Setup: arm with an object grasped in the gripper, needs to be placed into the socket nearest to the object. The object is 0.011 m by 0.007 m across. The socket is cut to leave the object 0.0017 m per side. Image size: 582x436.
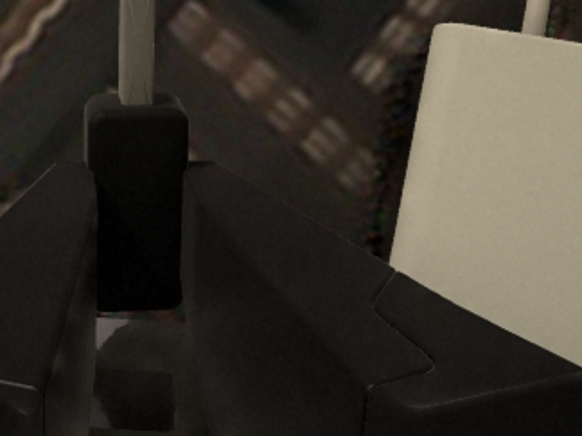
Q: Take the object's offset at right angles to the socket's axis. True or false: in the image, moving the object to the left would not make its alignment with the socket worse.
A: True
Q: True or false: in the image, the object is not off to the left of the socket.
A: True
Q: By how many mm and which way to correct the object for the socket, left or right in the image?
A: 2.4 mm left
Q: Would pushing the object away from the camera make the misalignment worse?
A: Yes
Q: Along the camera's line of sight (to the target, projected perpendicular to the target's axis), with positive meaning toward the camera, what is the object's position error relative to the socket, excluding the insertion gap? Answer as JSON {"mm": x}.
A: {"mm": -9.7}
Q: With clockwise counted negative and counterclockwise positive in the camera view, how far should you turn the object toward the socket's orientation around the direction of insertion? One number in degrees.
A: -8°
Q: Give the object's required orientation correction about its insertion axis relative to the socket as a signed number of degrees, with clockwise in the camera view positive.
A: 8°
